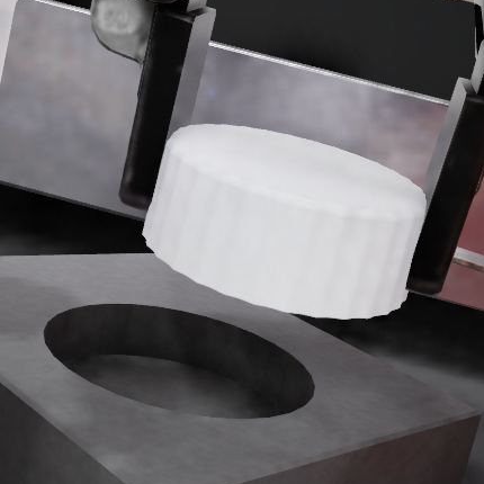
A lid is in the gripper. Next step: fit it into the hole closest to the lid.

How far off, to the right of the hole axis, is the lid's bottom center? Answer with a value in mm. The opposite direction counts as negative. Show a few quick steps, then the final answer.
Bottom at (274, 258), hole at (181, 354)
Gap along the axis ≈ 21.7 mm
Pushed straight in, it lands at (248, 364)
Its miss has a component of 67.4 px to the right
Scale that way ≈ 5.19 px/mm
Offset = 67.4 / 5.19 = 13.0 mm
Answer: 13.0

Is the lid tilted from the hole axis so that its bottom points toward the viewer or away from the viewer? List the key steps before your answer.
Bottom at (274, 258)
10 mm back along its center line: (287, 209)
If it were straight, that would be at (287, 208)
The difference has a component of 0.9 px toward the viewer
At about 0.97 px/mm, that's 0.9 / 0.97 = 0.9 mm
Its upper end leans asin(0.9 / 10) = 5° that way, so its bottom points away from the viewer
Answer: Away

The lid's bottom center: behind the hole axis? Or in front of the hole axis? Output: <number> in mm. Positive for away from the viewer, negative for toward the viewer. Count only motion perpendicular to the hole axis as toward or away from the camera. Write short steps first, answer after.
Bottom at (274, 258), hole at (181, 354)
Gap along the axis ≈ 21.7 mm
Pushed straight in, it lands at (248, 364)
Its miss has a component of 6.2 px away from the viewer
Scale that way ≈ 1.83 px/mm
Offset = 6.2 / 1.83 = 3.4 mm
Answer: 3.4

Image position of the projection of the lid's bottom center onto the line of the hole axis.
(207, 246)
